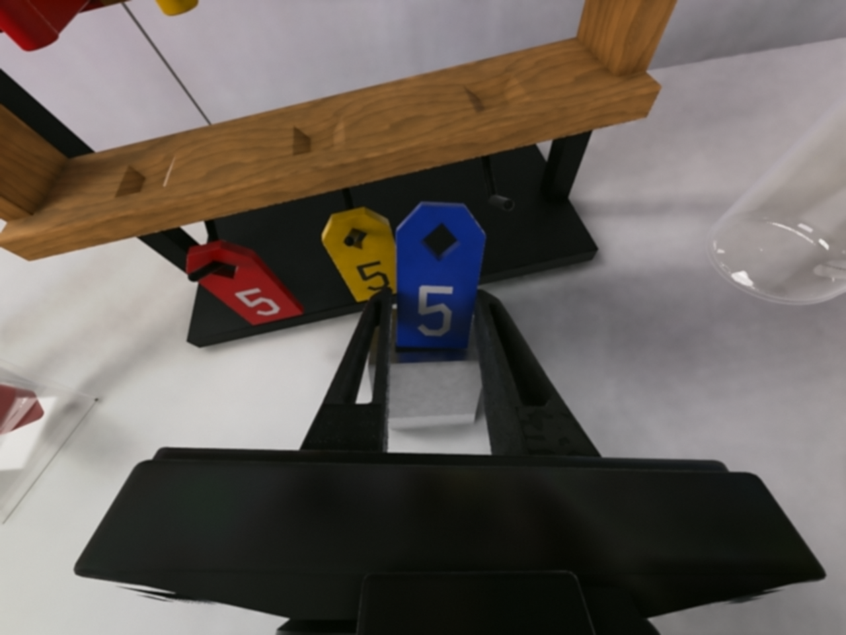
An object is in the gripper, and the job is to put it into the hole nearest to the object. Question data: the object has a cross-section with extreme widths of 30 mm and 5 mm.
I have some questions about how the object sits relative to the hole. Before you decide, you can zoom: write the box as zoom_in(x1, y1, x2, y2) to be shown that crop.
zoom_in(300, 190, 530, 420)
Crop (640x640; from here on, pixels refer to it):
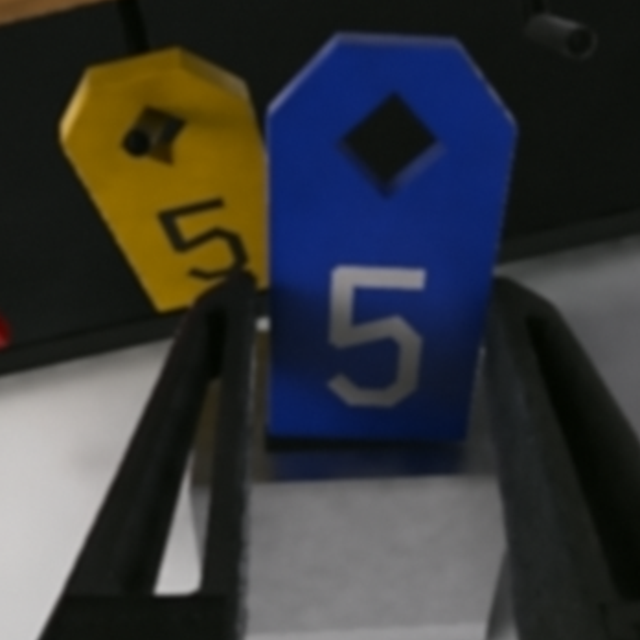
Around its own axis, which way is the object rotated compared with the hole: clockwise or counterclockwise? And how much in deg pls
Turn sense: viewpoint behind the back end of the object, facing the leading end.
Clockwise, 5°
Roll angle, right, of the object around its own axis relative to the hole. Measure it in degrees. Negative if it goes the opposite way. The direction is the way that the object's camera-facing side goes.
-5
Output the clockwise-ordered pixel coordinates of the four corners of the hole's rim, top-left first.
[262, 424], [460, 416], [467, 445], [262, 453]
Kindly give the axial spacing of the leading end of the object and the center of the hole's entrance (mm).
0.8 mm
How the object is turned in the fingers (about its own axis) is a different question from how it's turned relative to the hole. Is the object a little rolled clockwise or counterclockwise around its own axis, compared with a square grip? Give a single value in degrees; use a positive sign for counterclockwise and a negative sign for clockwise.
-1
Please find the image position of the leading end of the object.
[367, 429]
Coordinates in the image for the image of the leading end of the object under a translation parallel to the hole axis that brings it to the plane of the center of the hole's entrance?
[367, 433]
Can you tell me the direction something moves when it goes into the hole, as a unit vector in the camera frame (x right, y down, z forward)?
[-0.02, 0.76, 0.65]
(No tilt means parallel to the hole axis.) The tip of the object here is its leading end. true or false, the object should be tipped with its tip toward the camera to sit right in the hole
false
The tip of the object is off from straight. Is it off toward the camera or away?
toward
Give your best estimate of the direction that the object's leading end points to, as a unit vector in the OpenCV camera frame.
[-0.04, 0.83, 0.56]
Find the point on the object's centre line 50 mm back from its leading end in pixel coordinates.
[392, 108]
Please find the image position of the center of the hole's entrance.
[364, 434]
